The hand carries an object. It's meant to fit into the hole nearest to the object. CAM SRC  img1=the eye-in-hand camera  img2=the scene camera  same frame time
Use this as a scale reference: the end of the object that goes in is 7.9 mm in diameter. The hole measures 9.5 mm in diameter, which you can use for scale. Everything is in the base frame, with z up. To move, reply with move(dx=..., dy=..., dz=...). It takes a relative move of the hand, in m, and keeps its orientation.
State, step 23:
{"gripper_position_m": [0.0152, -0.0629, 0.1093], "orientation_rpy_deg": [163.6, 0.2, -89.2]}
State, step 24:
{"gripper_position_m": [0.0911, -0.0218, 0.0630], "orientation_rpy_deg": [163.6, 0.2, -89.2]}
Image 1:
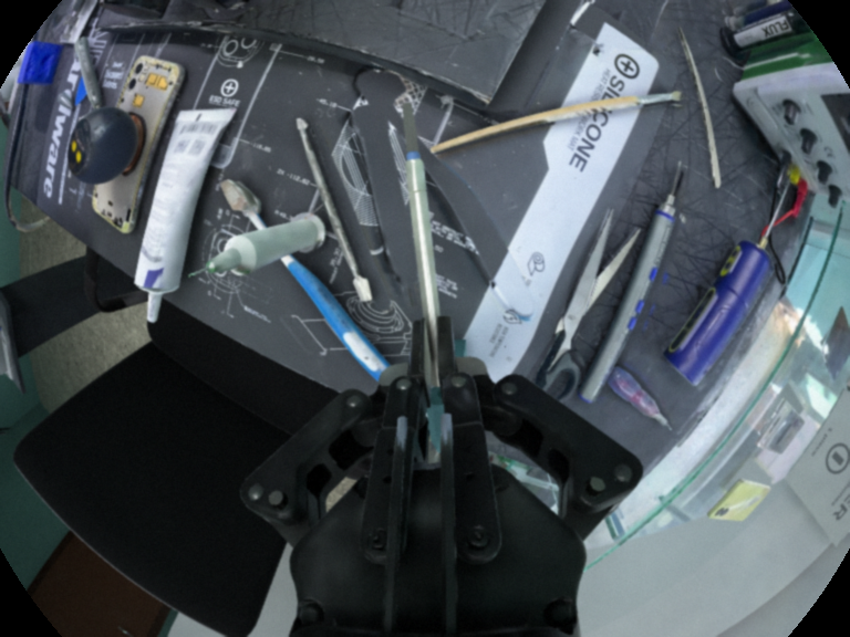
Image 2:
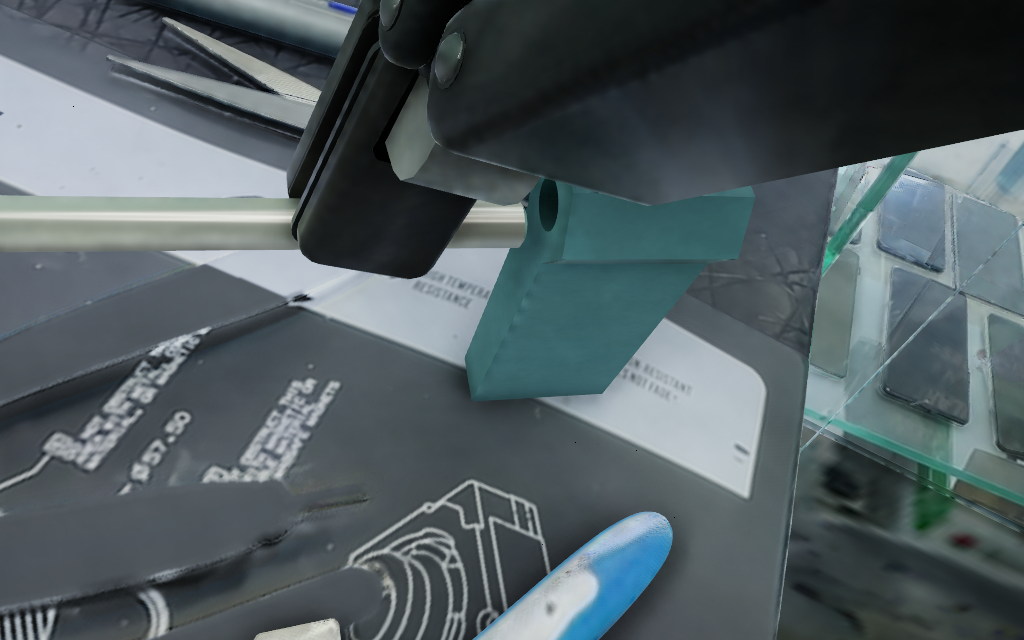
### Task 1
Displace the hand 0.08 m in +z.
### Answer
move(dx=0.0000, dy=0.0000, dz=0.0800)
